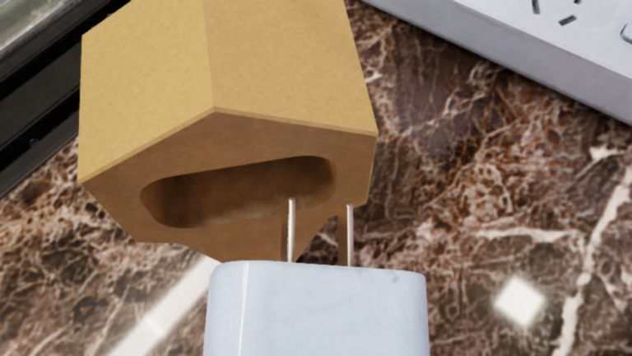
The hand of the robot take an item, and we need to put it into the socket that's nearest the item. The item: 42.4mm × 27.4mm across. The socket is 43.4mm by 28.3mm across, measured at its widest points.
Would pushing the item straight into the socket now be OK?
No. Swing the item's rear end 10.7 deg right and 6.5 deg to the near side, pivoting on its leading end. Roll it 17.0 deg counterclockwise, as seen from its rear end. Shift the item 16.0 mm left and 5.3 mm to the far side. Then slide it straight in.
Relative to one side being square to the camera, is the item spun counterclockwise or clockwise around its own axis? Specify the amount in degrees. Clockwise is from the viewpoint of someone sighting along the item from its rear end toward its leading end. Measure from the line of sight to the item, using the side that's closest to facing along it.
clockwise, 16.2 deg
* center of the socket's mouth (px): (243, 195)
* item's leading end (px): (317, 203)
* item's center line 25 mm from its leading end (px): (315, 322)
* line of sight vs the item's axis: 72.4 deg
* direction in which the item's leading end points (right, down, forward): [0.02, -0.94, 0.35]
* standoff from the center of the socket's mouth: 7.1 mm
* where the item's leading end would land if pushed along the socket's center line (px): (312, 174)
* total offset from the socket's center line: 16.9 mm
